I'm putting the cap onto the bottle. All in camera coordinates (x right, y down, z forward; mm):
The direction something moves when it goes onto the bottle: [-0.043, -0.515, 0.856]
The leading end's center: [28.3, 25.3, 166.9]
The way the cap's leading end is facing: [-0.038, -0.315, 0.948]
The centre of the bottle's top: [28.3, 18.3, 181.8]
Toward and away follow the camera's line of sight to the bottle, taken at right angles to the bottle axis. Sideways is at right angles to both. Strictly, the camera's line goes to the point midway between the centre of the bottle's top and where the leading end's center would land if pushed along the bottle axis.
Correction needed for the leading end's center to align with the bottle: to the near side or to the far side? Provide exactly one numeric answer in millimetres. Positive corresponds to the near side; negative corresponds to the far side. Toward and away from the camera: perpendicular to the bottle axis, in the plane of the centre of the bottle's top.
-1.8
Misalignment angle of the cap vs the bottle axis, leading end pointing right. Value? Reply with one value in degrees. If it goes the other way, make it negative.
-4
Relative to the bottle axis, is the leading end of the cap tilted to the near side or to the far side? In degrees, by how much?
12° to the far side
